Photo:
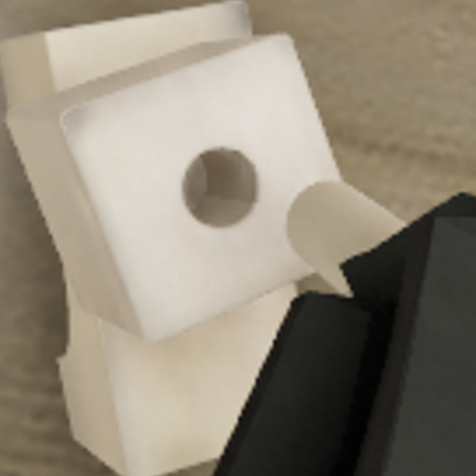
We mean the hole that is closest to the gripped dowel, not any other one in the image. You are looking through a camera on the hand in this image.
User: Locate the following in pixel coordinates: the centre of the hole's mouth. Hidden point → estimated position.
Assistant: (222, 188)
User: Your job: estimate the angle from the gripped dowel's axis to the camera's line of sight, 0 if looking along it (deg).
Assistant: 24
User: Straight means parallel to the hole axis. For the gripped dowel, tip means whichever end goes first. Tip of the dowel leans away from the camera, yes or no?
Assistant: Yes
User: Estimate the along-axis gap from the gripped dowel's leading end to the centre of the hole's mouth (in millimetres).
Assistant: 19.8
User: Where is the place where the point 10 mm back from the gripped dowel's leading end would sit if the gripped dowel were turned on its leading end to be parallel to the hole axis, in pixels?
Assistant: (367, 228)
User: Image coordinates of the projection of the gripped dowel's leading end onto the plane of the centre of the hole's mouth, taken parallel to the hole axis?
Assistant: (255, 209)
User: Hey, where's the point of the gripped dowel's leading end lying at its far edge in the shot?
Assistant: (365, 228)
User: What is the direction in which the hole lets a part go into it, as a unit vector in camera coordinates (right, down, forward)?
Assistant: [-0.45, -0.04, 0.89]
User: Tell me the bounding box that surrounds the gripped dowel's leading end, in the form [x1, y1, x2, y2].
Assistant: [284, 179, 366, 263]
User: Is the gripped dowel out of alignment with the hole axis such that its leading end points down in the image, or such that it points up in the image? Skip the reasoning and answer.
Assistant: up
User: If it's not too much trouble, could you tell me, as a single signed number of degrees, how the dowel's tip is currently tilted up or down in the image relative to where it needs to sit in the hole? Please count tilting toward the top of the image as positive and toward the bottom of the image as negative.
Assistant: +11°
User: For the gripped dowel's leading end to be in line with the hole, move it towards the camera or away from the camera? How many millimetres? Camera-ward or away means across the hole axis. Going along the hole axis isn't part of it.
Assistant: 4.5 mm towards
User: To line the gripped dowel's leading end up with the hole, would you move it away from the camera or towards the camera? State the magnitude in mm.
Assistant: 4.5 mm towards
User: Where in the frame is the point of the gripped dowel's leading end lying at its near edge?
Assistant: (285, 214)
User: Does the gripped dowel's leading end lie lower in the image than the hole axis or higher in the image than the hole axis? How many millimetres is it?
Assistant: 1.8 mm lower
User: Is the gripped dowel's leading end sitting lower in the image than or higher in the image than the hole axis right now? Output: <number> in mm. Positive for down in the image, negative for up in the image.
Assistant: 1.8
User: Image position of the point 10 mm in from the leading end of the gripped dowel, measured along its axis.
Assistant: (357, 246)
